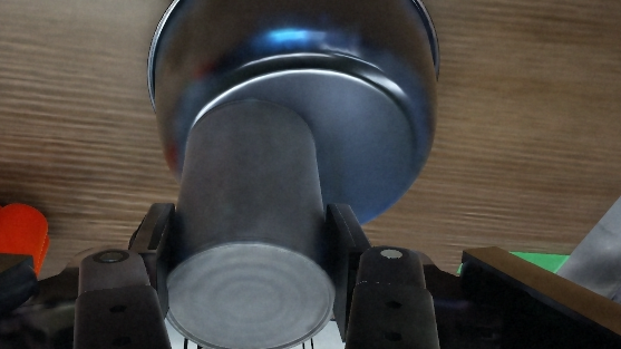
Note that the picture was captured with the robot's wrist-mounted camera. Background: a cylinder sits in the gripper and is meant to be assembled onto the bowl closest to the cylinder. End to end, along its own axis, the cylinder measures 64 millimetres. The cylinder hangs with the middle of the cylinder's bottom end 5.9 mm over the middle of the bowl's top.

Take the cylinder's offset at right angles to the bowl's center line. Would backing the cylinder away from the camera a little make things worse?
No
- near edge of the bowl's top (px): [299, 63]
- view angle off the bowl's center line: 43°
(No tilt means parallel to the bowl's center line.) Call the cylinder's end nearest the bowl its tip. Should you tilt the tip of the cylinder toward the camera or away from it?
toward
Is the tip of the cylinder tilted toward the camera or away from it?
away
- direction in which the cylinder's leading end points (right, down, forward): [-0.02, -0.65, 0.76]
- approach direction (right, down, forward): [-0.02, -0.73, 0.69]
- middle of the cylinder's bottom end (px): [251, 153]
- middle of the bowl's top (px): [300, 166]
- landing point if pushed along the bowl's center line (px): [251, 142]
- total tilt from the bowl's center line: 6°
